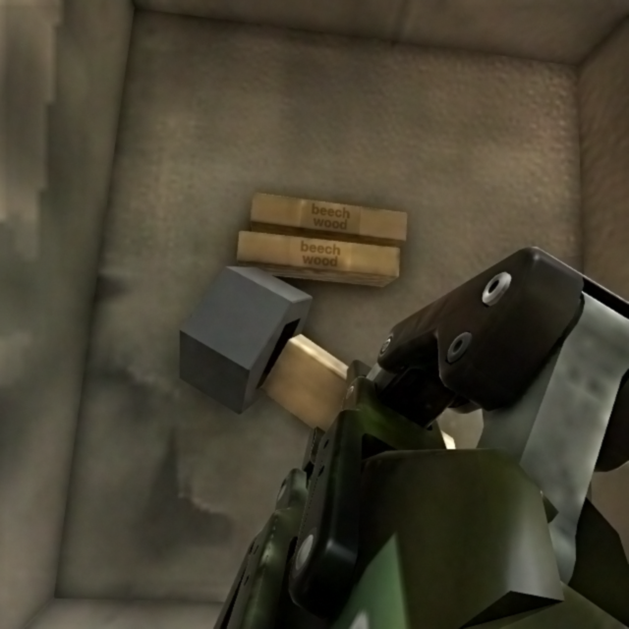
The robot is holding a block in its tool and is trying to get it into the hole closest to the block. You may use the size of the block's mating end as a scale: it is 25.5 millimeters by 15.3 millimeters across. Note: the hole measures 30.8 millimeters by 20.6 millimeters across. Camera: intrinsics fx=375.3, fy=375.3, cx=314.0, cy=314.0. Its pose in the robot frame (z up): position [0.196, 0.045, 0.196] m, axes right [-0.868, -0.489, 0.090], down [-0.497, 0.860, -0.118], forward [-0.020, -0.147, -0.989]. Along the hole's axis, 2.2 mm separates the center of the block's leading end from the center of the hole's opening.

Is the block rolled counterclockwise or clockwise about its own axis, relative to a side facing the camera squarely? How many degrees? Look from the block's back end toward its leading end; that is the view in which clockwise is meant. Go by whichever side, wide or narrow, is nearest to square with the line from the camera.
counterclockwise, 21 deg
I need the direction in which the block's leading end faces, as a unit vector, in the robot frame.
[0.98, -0.08, -0.19]
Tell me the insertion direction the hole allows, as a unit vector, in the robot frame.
[0.98, 0.00, -0.20]
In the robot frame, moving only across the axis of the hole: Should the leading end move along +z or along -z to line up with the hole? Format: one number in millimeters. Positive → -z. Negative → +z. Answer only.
-0.2
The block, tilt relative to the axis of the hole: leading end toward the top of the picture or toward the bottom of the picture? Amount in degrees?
up, 4 deg
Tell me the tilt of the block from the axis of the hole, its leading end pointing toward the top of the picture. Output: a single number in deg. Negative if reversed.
+4
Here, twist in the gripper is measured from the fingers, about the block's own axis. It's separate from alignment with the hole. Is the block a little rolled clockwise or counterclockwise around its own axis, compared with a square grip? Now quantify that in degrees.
counterclockwise, 2 deg
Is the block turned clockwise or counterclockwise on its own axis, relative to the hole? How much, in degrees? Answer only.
clockwise, 1 deg
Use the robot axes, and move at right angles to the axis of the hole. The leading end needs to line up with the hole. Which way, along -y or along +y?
-y
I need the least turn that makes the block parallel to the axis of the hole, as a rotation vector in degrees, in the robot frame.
[1, 0, 4]
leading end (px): [280, 360]
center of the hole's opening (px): [278, 352]
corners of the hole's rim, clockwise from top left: [285, 324], [301, 317], [272, 377], [254, 391]
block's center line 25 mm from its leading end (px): [330, 394]
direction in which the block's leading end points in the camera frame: [-0.83, -0.53, 0.18]
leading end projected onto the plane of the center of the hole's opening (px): [275, 358]
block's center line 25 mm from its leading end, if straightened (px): [333, 390]
